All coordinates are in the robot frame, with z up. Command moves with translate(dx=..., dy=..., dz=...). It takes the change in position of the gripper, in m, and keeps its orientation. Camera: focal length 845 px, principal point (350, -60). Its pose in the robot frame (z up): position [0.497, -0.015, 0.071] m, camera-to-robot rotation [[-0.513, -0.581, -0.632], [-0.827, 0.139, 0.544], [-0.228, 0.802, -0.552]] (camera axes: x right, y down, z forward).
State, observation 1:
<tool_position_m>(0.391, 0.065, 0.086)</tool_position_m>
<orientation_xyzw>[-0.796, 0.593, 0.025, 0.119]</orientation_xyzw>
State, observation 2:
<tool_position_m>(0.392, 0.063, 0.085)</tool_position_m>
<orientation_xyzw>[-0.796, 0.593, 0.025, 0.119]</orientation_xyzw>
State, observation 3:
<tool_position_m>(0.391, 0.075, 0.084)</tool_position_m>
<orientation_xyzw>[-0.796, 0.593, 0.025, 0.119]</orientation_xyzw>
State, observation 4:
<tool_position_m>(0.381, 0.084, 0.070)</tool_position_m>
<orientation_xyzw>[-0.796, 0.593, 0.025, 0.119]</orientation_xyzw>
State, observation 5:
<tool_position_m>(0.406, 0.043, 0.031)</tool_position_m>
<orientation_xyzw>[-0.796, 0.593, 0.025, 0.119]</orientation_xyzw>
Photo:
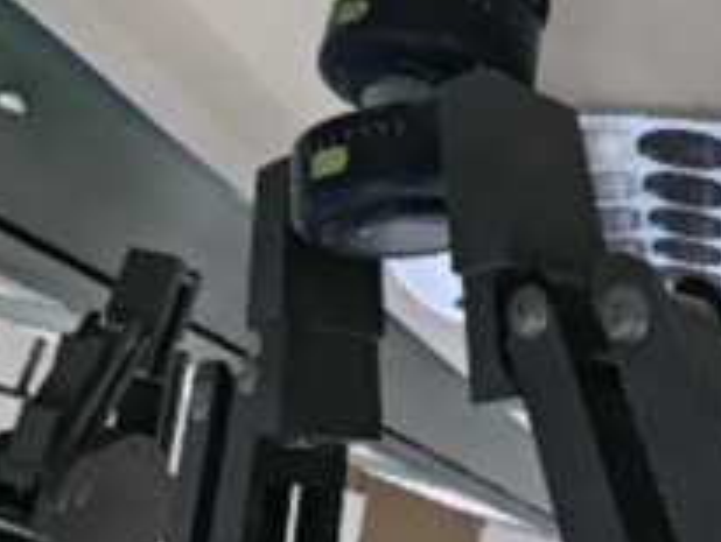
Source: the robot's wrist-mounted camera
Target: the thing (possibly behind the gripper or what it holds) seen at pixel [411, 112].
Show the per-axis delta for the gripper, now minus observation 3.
(0.015, -0.032, -0.053)
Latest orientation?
[-0.796, 0.593, 0.025, 0.119]
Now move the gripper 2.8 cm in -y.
translate(dx=0.000, dy=-0.028, dz=0.000)
